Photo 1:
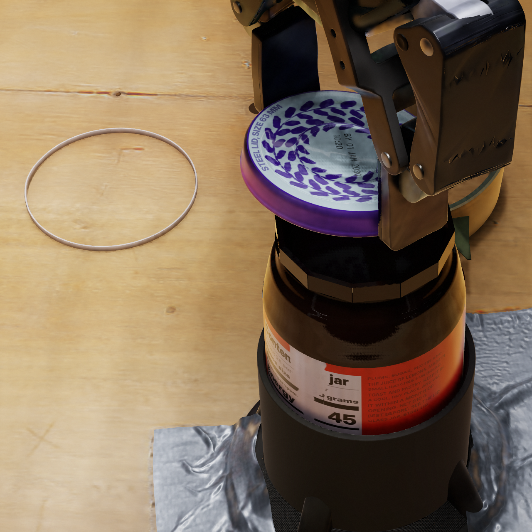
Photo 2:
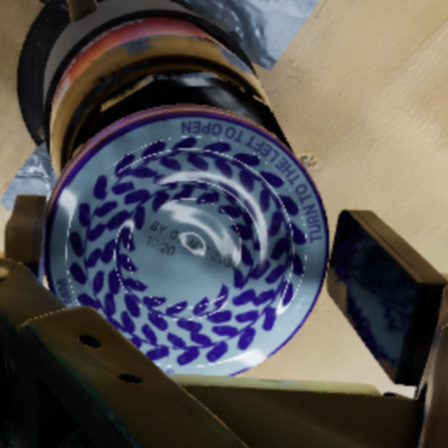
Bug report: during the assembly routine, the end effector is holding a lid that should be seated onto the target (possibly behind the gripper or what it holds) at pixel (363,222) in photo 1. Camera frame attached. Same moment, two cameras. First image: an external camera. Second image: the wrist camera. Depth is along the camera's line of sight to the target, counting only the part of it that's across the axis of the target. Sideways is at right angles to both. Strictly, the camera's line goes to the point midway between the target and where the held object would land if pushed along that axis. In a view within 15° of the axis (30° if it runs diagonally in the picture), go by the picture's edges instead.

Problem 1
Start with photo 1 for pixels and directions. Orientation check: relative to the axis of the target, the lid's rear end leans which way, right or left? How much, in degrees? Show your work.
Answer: Leading end at (341, 171)
10 mm back along its center line: (345, 146)
If it were straight, that would be at (341, 148)
The difference has a component of 4.4 px right
At about 3.12 px/mm, that's 4.4 / 3.12 = 1.4 mm
Its rear end leans asin(1.4 / 10) = 8° that way, so its leading end points left
=> right, 8 degrees

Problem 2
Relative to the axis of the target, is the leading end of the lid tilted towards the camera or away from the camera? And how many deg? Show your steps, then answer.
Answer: Leading end at (341, 171)
10 mm back along its center line: (345, 146)
If it were straight, that would be at (341, 148)
The difference has a component of 1.8 px away from the camera
At about 2.1 px/mm, that's 1.8 / 2.1 = 0.9 mm
Its rear end leans asin(0.9 / 10) = 5° that way, so its leading end points towards the camera
=> towards, 5 degrees
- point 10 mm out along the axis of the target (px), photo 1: (363, 201)
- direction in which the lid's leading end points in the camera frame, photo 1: [-0.10, 0.75, 0.66]
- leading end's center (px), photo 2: (179, 243)
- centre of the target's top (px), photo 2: (182, 187)
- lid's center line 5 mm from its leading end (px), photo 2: (183, 249)
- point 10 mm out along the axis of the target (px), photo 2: (188, 200)
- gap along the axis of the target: 23.6 mm
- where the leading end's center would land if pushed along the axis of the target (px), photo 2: (166, 207)
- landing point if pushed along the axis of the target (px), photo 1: (342, 222)

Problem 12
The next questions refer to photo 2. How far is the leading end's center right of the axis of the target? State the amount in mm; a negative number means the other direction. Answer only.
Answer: -6.2
